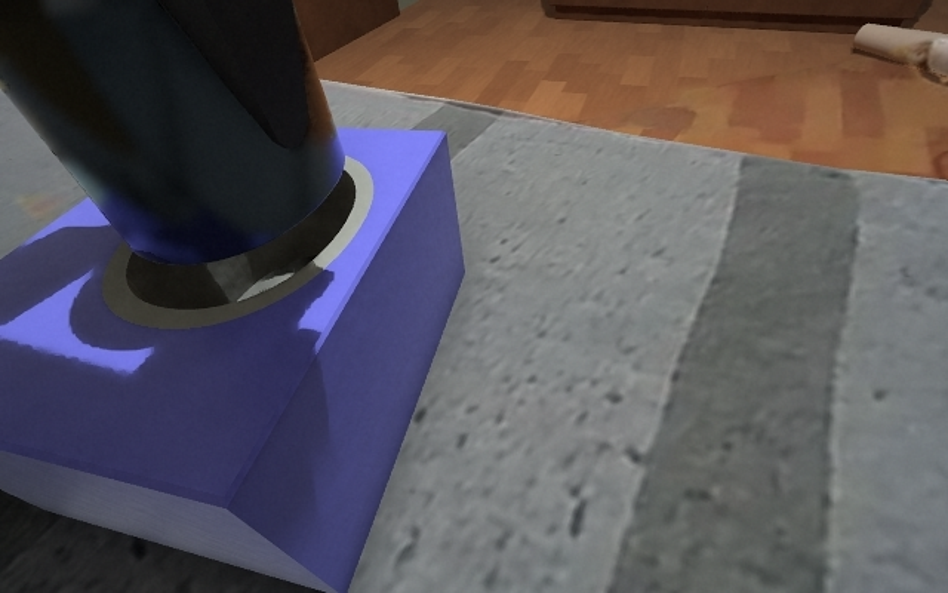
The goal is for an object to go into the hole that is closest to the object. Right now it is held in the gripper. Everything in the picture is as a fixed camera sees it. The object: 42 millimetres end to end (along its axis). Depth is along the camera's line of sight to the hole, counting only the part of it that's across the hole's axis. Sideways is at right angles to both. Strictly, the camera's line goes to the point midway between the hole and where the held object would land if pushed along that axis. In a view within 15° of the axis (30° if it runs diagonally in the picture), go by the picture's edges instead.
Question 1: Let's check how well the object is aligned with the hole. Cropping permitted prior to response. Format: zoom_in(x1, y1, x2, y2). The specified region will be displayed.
zoom_in(0, 0, 520, 520)
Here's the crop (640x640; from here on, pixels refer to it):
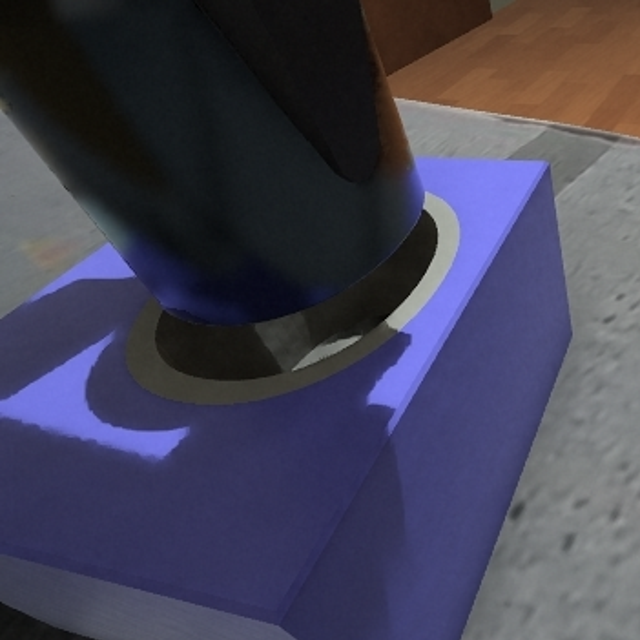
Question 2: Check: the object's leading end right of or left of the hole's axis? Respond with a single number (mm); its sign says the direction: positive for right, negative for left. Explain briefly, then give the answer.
Lower end at (301, 231), hole at (306, 271)
Gap along the axis ≈ 5.8 mm
Pushed straight in, it lands at (319, 267)
Its miss has a component of 13.5 px right
Scale that way ≈ 7.68 px/mm
Offset = 13.5 / 7.68 = 1.8 mm
Final answer: 1.8
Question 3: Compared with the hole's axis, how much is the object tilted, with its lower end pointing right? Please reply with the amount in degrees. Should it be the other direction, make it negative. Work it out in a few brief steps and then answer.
Lower end at (301, 231)
20 mm back along its center line: (214, 69)
If it were straight, that would be at (216, 68)
The difference has a component of 2.5 px left
At about 10.24 px/mm, that's 2.5 / 10.24 = 0.2 mm
Its rear end leans asin(0.2 / 20) = 1° that way, so its lower end points right
Final answer: 1
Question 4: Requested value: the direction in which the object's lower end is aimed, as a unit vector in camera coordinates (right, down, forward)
[0.10, 0.69, 0.72]
